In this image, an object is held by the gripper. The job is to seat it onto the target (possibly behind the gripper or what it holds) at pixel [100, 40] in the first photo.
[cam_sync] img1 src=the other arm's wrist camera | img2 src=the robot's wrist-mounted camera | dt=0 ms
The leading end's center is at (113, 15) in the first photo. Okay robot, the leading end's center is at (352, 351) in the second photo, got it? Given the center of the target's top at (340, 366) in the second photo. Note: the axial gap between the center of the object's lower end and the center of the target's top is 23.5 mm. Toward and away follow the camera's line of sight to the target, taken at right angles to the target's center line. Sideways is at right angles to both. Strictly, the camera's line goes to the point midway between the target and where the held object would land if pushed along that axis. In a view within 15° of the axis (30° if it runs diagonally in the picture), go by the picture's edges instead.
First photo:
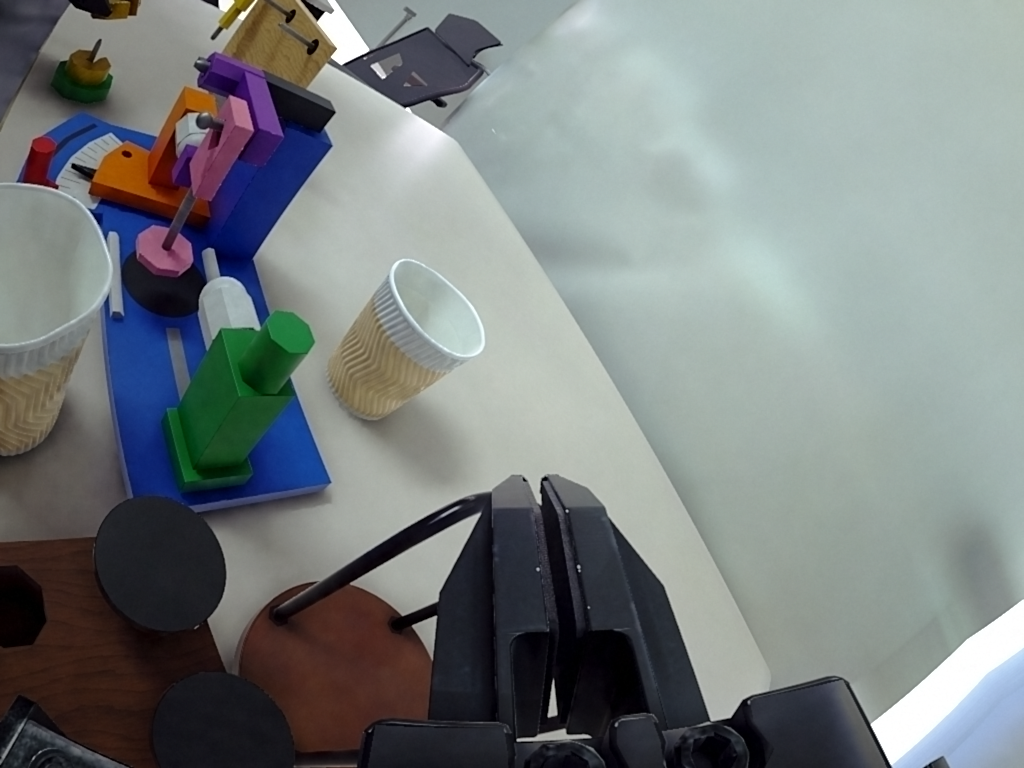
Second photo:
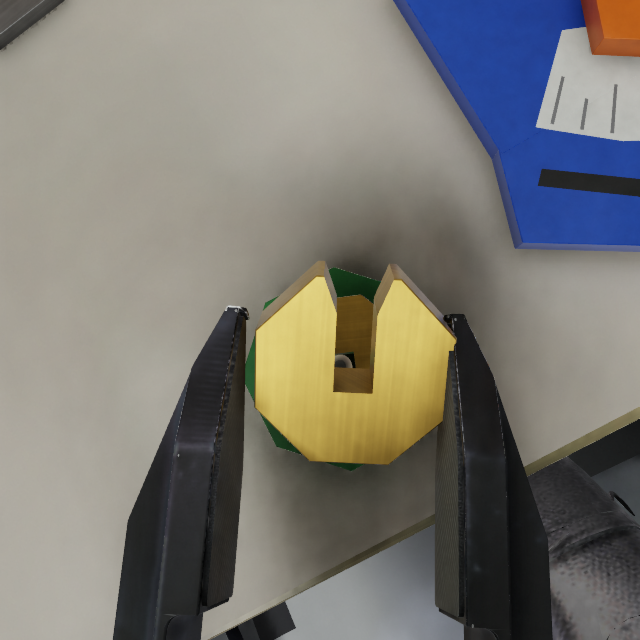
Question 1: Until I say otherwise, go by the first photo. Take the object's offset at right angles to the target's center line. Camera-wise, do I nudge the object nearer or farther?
farther

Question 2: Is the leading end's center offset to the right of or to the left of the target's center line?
Right

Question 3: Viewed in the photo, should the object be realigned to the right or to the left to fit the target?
Left

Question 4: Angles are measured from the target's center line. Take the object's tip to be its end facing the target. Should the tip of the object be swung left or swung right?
It should be swung left.

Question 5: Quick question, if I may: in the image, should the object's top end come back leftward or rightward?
It should come back 19° rightward.

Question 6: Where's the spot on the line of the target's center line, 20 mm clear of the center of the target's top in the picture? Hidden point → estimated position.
(110, 17)

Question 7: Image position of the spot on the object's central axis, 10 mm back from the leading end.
(115, 3)

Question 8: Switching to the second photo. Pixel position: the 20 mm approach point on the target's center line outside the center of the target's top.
(338, 364)

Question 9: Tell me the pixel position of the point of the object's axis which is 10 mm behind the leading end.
(353, 368)

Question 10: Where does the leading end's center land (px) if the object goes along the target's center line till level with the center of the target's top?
(352, 354)

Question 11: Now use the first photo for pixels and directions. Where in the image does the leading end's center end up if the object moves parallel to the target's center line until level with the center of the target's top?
(100, 42)

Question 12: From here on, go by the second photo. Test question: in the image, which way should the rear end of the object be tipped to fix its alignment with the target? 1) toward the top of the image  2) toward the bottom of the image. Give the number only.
1

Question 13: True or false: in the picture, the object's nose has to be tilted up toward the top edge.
False
